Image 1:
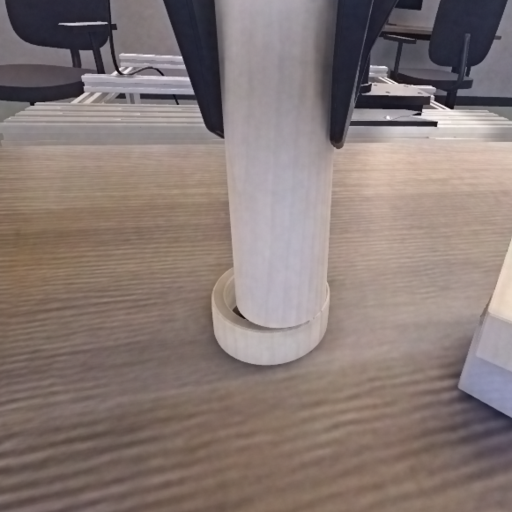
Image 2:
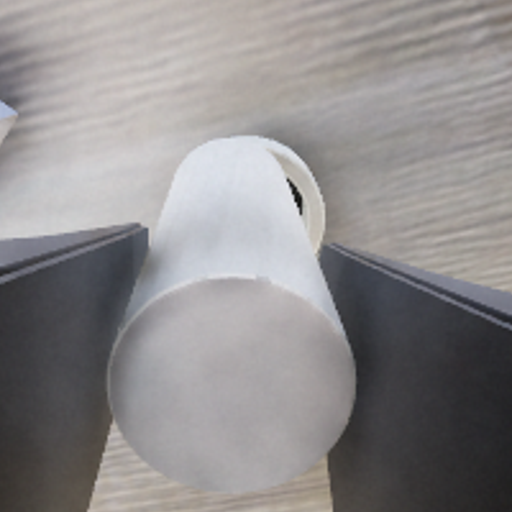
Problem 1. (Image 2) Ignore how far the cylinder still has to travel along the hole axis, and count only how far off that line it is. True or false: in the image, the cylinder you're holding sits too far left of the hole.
True
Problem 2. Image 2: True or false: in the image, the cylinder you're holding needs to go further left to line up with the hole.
False
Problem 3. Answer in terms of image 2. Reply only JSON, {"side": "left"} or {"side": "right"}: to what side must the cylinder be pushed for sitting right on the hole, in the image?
{"side": "right"}
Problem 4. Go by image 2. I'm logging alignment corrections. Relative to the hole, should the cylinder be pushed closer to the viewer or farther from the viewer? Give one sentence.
It should be pushed farther from the viewer.
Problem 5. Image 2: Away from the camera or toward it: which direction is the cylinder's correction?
Away from the camera.
